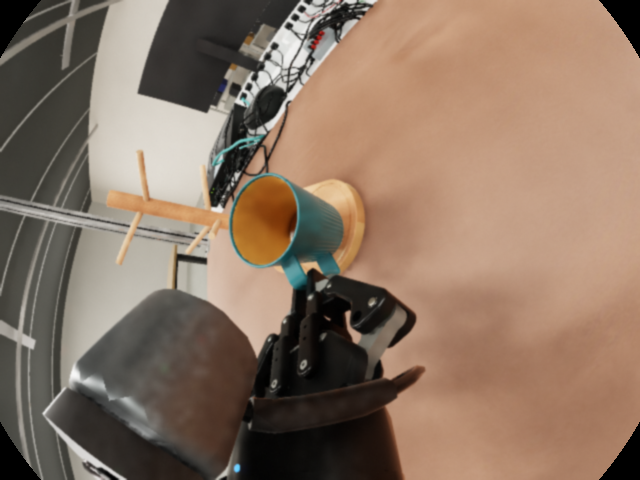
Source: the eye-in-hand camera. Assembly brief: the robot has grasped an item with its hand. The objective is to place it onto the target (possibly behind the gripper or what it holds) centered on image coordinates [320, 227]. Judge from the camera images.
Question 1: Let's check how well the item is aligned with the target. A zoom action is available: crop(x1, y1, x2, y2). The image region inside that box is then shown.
crop(210, 110, 460, 360)
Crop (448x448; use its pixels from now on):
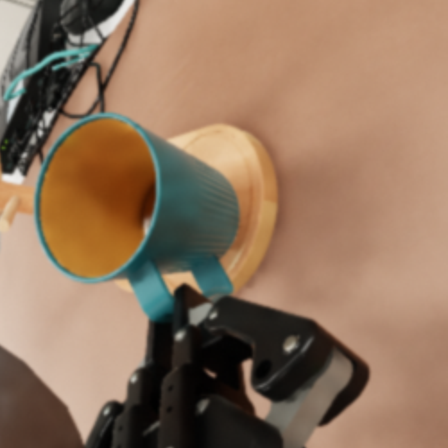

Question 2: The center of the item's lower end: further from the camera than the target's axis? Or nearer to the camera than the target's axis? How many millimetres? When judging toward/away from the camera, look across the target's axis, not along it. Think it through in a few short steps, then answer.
Leading end at (192, 217), target at (198, 210)
Gap along the axis ≈ 26.0 mm
Pushed straight on, it lands at (222, 224)
Its miss has a component of 26.6 px nearer to the camera
Scale that way ≈ 0.87 px/mm
Offset = 26.6 / 0.87 = 30.6 mm
Final answer: 30.6 mm nearer

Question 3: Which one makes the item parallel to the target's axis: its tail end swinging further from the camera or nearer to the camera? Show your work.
If it were straight, the item would be seen about 54° from end-on
It's seen about 31° from end-on
Its tail end leans 54 - 31 = 23° nearer to the camera, so its leading end points further from the camera
Final answer: further

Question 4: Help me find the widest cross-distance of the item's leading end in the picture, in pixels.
106

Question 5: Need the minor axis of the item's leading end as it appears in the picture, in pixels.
91

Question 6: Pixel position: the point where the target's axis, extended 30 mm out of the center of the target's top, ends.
(164, 202)

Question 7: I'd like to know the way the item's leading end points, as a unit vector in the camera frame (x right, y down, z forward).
[0.49, 0.07, 0.87]
